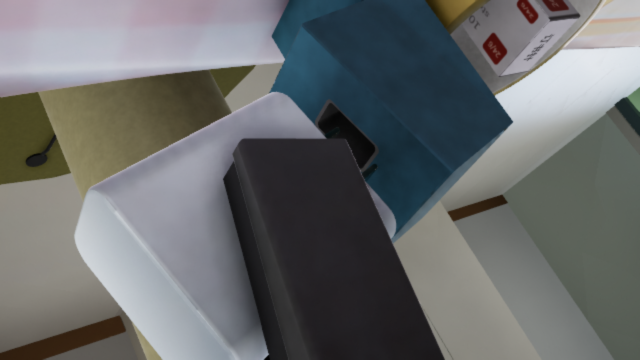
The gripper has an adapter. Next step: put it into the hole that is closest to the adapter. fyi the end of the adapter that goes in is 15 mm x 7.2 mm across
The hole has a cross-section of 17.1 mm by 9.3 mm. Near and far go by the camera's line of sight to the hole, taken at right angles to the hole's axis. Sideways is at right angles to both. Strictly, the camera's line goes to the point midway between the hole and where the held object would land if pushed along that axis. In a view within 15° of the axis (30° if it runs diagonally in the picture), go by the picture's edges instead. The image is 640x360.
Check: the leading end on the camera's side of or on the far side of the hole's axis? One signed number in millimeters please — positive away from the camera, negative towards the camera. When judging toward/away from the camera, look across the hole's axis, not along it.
-1.9
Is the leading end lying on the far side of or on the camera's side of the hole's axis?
camera's side
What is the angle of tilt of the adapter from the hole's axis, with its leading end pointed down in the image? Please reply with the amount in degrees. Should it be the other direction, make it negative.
-1
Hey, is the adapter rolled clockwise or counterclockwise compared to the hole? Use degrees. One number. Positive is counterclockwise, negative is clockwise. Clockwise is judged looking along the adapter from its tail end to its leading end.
-1
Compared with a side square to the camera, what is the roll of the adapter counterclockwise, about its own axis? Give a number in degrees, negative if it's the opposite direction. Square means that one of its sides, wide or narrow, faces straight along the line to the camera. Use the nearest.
14
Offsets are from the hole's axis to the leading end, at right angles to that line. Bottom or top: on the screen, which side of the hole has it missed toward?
bottom
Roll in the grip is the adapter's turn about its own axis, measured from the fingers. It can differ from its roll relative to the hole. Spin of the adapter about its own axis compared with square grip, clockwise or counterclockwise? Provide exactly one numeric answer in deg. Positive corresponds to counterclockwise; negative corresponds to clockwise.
3
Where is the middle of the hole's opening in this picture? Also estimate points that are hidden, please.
(345, 136)
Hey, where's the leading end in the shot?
(353, 153)
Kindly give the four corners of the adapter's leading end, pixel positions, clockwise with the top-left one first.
(339, 124), (380, 165), (367, 181), (327, 140)
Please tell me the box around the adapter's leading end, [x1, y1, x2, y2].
[327, 124, 380, 181]
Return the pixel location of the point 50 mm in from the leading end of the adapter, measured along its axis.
(205, 254)
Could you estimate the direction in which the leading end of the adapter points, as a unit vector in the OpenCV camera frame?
[0.62, -0.43, 0.66]
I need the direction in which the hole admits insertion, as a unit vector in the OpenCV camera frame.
[0.63, -0.41, 0.66]
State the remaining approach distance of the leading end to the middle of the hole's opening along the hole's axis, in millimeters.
2.8 mm
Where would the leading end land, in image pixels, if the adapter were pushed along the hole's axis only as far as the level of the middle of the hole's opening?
(360, 148)
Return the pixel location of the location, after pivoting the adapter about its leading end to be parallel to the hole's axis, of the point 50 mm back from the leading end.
(203, 249)
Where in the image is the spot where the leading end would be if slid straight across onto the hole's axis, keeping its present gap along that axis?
(339, 140)
